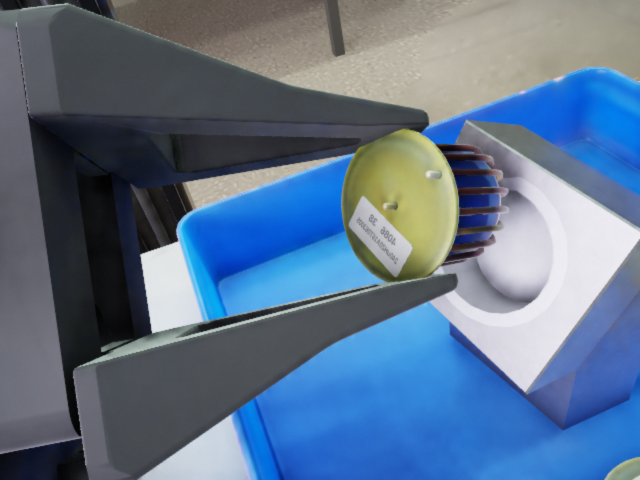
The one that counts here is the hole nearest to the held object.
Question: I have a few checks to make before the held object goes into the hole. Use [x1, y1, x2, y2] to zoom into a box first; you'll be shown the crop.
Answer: [270, 20, 640, 390]
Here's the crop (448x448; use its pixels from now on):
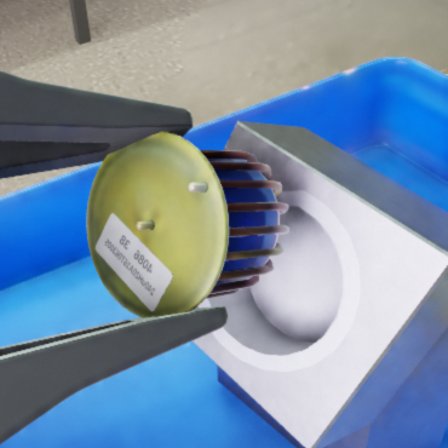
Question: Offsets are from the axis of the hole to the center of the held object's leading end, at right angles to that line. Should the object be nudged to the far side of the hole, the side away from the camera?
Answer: No
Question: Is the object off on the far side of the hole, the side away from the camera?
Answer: Yes
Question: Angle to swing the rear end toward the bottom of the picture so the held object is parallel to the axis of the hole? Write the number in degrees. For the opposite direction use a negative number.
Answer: 0
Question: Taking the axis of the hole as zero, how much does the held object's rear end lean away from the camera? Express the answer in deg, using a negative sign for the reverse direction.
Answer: 2
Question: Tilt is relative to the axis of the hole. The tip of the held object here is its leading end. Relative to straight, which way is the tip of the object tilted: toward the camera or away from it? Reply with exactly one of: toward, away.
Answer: toward
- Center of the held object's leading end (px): (233, 219)
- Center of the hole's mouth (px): (267, 278)
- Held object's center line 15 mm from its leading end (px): (187, 223)
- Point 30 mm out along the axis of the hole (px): (180, 292)
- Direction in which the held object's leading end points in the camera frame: [0.78, -0.09, 0.62]
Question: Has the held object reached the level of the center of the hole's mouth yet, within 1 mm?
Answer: No
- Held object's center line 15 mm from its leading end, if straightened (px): (189, 222)
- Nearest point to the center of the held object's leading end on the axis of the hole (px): (246, 281)
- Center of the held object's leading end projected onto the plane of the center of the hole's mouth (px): (255, 218)
